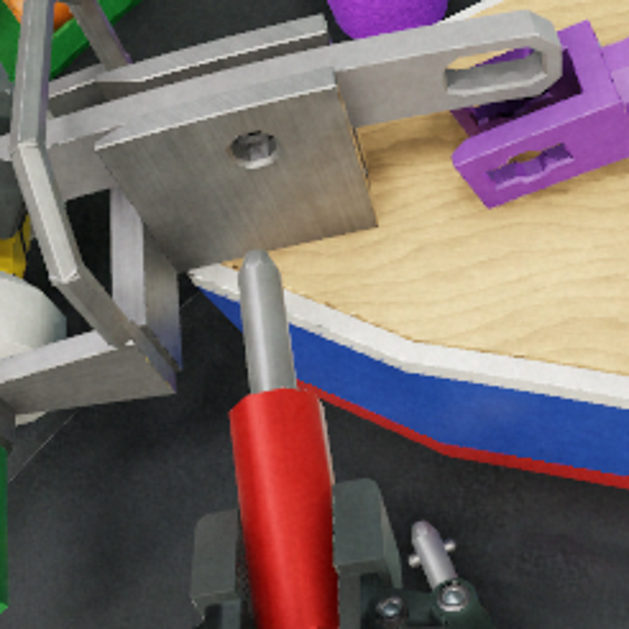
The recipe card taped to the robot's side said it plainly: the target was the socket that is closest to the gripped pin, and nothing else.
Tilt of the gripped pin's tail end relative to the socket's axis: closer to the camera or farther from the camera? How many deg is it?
1.1° farther

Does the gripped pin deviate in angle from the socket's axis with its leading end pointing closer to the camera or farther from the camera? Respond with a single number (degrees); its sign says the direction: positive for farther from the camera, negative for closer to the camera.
-1.1

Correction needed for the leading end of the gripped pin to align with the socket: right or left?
Right

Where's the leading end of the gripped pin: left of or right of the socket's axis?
Left

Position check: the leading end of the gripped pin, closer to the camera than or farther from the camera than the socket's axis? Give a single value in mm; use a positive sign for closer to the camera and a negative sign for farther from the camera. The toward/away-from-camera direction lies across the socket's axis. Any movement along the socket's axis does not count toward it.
-2

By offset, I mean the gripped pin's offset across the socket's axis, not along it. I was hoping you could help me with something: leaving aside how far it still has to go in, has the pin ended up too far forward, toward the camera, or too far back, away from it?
back
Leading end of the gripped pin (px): (256, 254)
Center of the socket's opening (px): (254, 149)
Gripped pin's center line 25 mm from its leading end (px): (271, 367)
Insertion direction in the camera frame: [-0.12, -0.95, 0.29]
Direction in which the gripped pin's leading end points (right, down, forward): [-0.14, -0.95, 0.27]
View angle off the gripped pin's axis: 56.8°
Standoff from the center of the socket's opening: 25 mm
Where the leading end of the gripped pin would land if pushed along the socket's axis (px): (247, 157)
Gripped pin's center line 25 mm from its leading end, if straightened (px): (268, 366)
